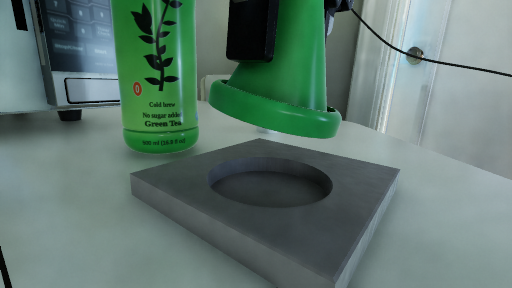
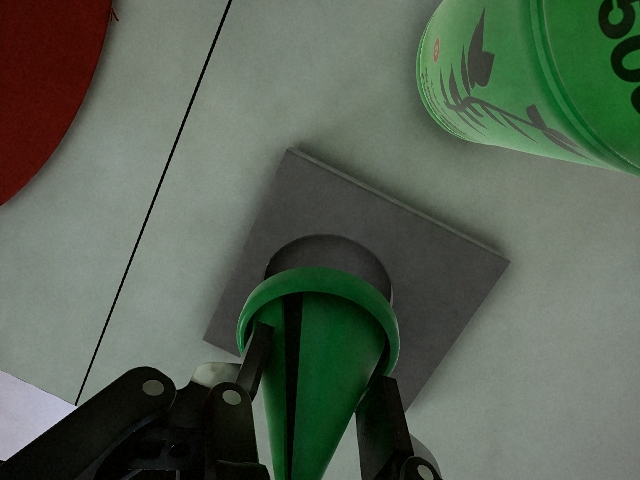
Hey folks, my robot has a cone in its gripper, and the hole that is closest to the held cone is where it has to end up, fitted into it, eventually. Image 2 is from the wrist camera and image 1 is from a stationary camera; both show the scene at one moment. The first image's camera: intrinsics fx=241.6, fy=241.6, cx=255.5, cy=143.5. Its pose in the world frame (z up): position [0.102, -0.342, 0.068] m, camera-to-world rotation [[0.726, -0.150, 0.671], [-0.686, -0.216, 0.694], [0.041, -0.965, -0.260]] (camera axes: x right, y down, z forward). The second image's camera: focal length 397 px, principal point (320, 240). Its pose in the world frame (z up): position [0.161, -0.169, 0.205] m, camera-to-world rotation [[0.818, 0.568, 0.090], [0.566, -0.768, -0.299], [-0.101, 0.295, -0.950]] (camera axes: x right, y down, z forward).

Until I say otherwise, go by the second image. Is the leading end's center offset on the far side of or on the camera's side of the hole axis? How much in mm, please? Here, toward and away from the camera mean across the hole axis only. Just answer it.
0 mm
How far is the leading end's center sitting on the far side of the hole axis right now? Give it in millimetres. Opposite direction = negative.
0
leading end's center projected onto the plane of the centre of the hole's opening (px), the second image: (325, 297)
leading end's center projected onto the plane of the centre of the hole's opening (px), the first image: (268, 175)
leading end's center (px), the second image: (318, 332)
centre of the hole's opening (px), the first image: (269, 176)
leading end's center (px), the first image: (272, 115)
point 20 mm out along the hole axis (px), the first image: (271, 142)
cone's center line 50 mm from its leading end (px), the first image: (299, 16)
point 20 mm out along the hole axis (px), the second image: (321, 316)
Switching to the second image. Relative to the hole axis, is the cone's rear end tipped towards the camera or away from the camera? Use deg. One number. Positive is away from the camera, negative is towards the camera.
12
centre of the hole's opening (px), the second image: (324, 298)
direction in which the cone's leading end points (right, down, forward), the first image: [-0.24, 0.92, 0.29]
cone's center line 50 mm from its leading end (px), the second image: (303, 434)
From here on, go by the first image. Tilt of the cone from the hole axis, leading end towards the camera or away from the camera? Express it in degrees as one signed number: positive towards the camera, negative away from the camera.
-2
